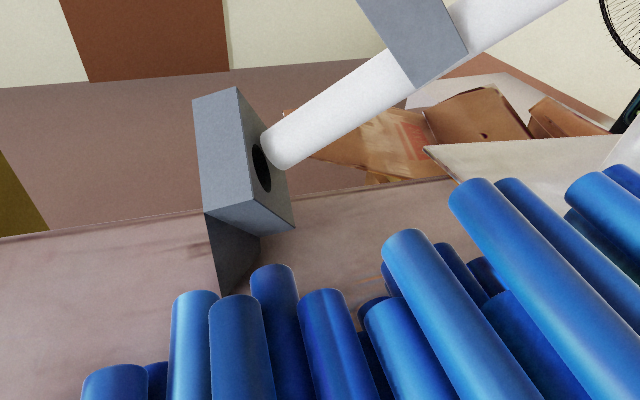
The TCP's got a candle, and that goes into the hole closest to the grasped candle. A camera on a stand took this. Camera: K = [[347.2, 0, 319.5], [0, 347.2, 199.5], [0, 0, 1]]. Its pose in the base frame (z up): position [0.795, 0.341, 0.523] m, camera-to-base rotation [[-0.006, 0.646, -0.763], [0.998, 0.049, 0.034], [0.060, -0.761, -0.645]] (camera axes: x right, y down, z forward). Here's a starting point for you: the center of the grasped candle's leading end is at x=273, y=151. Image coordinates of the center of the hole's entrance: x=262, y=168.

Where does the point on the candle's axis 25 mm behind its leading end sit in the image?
x=311, y=128
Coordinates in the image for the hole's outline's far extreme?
x=268, y=166
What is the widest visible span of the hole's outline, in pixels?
50
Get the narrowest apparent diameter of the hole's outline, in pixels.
13
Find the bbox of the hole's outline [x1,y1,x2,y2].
[251, 144, 271, 192]
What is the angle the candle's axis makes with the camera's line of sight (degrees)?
64.3
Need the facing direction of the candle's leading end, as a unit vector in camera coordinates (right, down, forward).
[-0.81, 0.43, 0.39]
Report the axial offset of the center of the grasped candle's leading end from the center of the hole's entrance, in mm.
6.5
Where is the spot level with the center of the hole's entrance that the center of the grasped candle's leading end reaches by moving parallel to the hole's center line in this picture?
x=262, y=155
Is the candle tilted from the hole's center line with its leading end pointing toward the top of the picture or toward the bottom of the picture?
Down
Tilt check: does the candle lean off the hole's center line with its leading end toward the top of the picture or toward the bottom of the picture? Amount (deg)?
14.3° down
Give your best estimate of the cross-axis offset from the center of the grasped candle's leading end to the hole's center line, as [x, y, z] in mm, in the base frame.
[11.1, 1.2, -1.1]
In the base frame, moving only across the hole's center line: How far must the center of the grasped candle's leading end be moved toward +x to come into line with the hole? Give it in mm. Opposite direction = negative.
11.1
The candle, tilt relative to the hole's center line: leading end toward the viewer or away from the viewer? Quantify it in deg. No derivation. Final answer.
14.1° away
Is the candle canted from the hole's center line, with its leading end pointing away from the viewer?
Yes
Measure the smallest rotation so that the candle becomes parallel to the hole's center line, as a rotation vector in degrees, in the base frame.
[-19, -3, 4]
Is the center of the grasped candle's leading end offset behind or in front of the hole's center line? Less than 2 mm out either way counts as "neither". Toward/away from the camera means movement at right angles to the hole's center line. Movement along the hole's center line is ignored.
Behind
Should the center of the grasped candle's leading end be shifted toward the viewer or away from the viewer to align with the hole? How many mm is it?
8.9 mm toward
